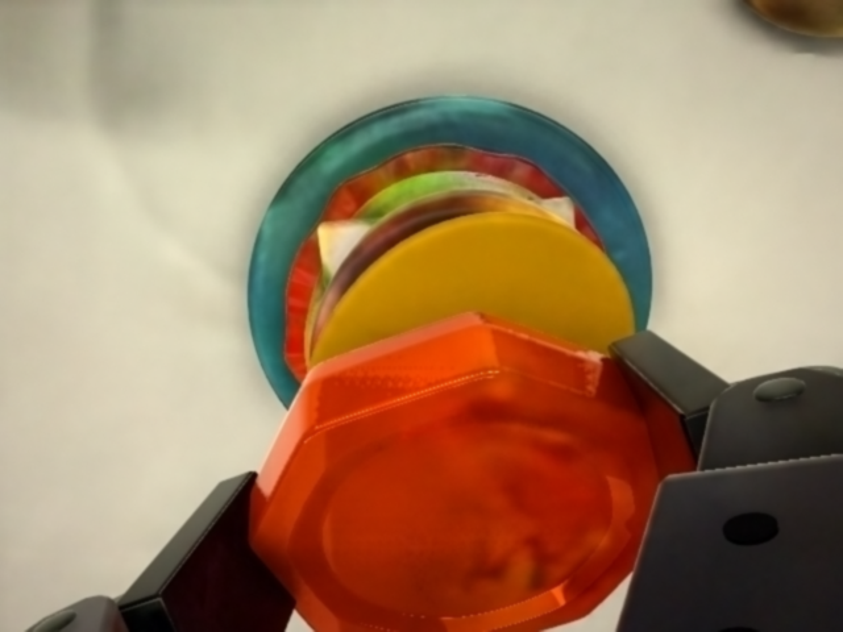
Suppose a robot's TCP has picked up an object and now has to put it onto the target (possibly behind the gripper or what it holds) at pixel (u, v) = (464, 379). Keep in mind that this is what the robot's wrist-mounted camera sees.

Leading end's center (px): [454, 467]
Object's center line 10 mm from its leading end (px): [463, 514]
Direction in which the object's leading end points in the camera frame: [-0.10, -0.56, 0.82]
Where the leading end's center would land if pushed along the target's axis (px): [446, 408]
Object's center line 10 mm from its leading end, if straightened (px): [459, 502]
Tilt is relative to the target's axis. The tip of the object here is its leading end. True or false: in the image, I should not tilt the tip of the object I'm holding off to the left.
True
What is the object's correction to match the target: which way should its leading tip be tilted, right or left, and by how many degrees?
Right, 2 degrees
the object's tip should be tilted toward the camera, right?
no
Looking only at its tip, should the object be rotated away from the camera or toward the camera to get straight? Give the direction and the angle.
Away from the camera, 14°
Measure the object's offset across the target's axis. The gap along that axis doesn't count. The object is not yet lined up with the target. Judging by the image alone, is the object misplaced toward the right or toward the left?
Toward the left
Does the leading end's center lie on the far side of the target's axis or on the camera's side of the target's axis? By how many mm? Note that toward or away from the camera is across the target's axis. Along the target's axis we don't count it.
Far side, 6 mm
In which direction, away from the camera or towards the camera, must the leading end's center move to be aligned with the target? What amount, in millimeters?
Towards, 6 mm
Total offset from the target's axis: 7 mm
